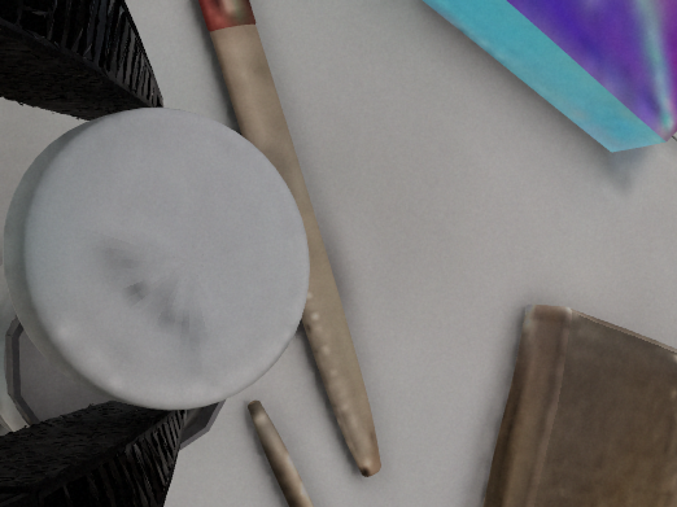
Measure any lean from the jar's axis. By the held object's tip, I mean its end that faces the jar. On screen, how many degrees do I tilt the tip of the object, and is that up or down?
2°, up

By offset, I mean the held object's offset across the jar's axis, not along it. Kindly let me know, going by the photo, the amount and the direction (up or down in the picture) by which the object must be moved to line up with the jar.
Down, 23.0 mm

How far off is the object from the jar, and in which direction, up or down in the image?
23.0 mm up

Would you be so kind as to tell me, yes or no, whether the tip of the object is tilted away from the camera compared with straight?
No

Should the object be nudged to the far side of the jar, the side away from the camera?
Yes

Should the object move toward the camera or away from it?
away
